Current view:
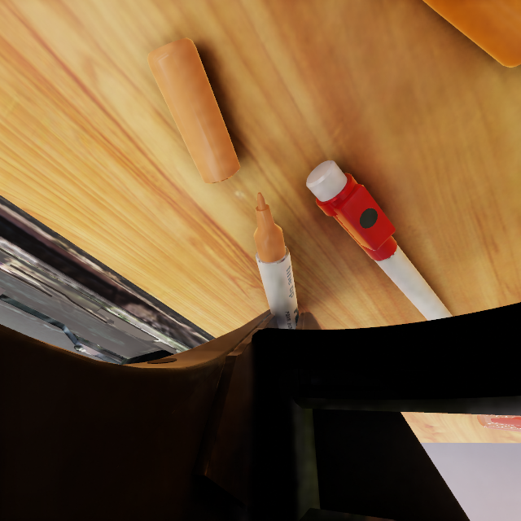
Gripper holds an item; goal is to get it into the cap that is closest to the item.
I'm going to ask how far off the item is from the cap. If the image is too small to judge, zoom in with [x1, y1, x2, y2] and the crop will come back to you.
[190, 140, 340, 290]
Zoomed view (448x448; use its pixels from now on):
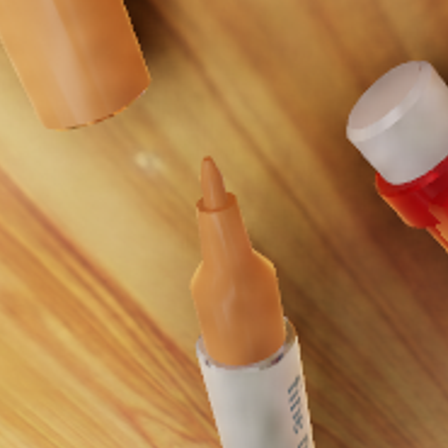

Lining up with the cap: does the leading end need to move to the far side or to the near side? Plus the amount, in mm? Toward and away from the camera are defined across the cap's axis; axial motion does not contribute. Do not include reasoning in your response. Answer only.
8 mm to the far side

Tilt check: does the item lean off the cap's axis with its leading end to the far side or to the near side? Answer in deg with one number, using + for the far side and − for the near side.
-0.1

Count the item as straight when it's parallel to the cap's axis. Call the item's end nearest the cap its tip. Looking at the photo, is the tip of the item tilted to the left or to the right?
To the right.

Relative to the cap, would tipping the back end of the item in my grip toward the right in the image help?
Yes

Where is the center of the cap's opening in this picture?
(95, 101)

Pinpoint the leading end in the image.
(207, 159)

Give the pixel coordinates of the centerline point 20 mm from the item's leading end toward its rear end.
(239, 312)

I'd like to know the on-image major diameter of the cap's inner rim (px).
103

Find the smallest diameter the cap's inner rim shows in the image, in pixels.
35

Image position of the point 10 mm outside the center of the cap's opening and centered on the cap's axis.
(130, 184)

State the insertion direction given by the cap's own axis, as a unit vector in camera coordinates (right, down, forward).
[-0.29, -0.70, -0.65]

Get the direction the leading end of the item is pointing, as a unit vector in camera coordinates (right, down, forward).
[-0.19, -0.74, -0.65]

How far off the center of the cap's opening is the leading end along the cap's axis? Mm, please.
7 mm

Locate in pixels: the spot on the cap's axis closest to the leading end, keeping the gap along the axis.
(119, 158)

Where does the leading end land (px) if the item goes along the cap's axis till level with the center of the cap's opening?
(186, 97)
